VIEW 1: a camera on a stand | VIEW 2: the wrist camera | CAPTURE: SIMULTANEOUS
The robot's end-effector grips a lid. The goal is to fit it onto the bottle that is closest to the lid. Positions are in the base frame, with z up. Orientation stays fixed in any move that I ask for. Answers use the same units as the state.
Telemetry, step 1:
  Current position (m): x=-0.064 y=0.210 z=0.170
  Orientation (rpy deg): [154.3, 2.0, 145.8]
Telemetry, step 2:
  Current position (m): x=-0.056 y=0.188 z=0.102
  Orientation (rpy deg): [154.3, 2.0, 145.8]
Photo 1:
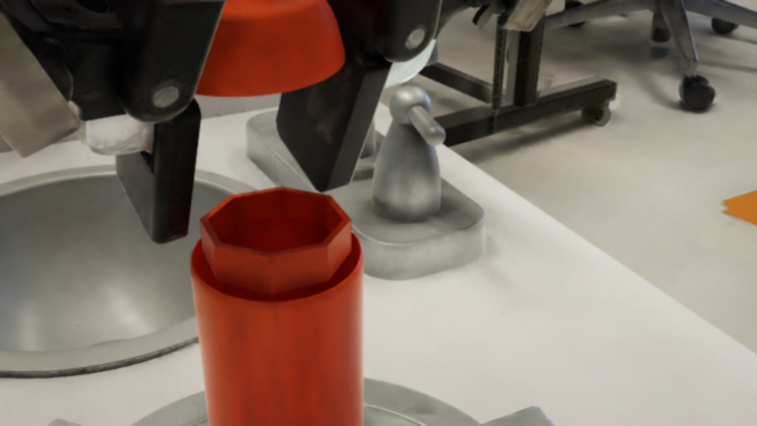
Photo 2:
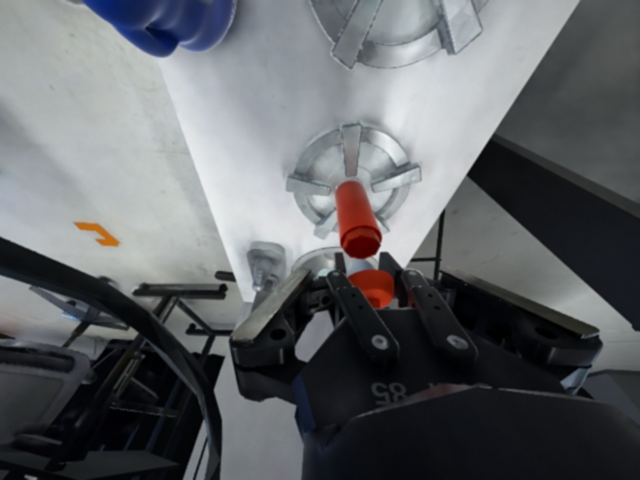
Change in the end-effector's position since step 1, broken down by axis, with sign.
x=0.008 y=-0.022 z=-0.068
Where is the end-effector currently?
x=-0.056 y=0.188 z=0.102
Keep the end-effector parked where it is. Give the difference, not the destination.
x=0.000 y=0.000 z=0.000
